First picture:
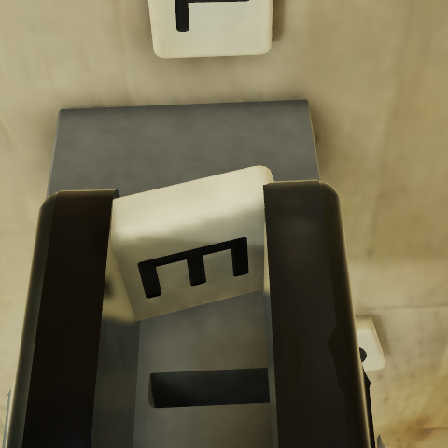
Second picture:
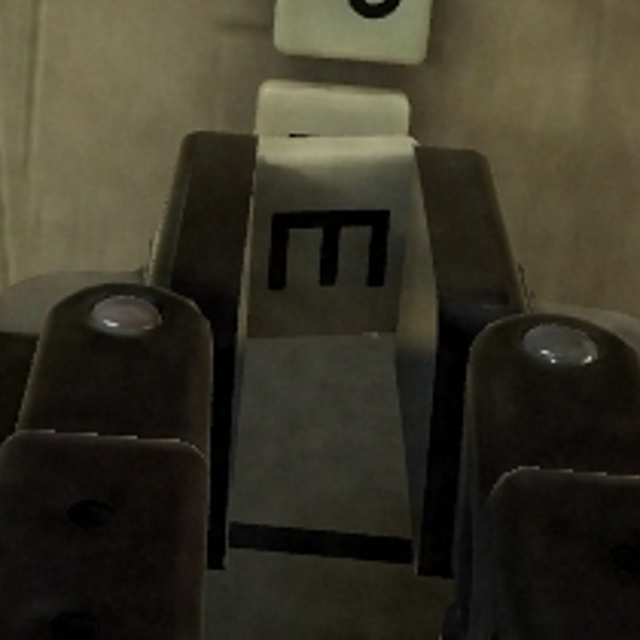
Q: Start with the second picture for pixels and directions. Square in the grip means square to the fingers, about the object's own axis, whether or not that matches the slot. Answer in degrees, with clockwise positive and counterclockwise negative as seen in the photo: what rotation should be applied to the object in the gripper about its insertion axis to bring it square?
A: +13°
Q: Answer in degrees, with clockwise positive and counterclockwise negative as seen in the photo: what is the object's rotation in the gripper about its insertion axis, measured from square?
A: -13°
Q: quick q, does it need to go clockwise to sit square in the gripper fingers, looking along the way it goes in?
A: yes
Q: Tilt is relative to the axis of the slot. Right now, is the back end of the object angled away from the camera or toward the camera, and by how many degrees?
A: Toward the camera, 9 degrees
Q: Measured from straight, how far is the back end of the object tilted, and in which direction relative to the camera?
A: 9°, toward the camera
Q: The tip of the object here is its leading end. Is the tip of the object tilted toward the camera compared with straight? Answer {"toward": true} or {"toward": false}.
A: {"toward": false}
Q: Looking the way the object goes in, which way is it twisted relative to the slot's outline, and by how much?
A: Counterclockwise, 12°
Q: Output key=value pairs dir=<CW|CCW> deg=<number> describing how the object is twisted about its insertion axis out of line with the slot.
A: dir=CCW deg=12
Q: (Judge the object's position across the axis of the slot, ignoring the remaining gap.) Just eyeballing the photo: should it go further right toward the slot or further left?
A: It should go further right.
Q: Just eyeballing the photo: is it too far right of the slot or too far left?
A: It's too far left.
